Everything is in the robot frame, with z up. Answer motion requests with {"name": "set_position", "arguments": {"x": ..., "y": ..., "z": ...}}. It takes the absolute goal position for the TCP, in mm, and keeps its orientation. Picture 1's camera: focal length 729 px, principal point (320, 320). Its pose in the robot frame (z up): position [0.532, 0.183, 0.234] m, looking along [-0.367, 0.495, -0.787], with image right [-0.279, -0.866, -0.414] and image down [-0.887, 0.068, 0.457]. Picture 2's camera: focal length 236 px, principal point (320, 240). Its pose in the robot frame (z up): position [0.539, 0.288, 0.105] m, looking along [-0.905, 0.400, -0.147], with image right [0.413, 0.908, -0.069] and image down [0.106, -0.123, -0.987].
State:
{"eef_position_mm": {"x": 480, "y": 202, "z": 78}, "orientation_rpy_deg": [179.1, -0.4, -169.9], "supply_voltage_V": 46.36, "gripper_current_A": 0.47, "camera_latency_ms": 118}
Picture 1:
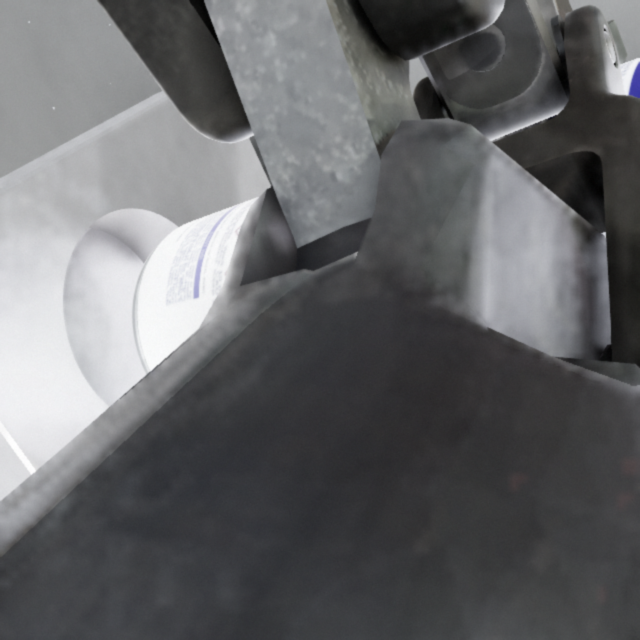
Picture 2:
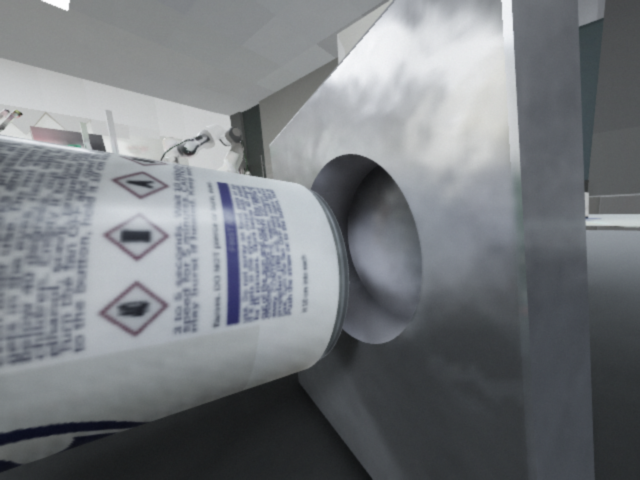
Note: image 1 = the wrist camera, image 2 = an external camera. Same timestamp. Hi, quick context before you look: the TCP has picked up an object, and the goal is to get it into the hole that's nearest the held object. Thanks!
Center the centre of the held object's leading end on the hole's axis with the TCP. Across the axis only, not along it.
{"name": "set_position", "arguments": {"x": 489, "y": 203, "z": 85}}
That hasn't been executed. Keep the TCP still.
{"name": "set_position", "arguments": {"x": 480, "y": 202, "z": 78}}
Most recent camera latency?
118 ms
